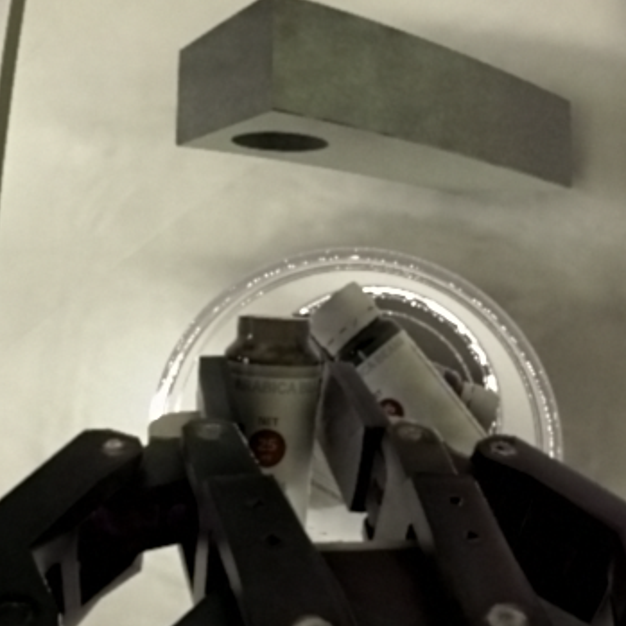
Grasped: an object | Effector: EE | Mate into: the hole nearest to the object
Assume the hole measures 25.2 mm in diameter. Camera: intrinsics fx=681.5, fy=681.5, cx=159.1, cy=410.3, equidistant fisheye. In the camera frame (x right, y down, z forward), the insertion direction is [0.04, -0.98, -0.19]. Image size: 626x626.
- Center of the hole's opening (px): [279, 142]
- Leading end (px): [274, 316]
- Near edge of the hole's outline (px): [280, 131]
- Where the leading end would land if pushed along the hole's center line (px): [281, 136]
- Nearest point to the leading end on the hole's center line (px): [273, 315]
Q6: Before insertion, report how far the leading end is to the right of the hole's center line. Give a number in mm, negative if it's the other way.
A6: +0.3
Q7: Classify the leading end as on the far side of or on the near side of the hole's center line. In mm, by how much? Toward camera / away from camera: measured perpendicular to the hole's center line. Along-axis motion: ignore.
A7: Hard to tell from this view: somewhere between 11.0 mm to the near side and 1.0 mm to the near side. A closer look or another angle would help.
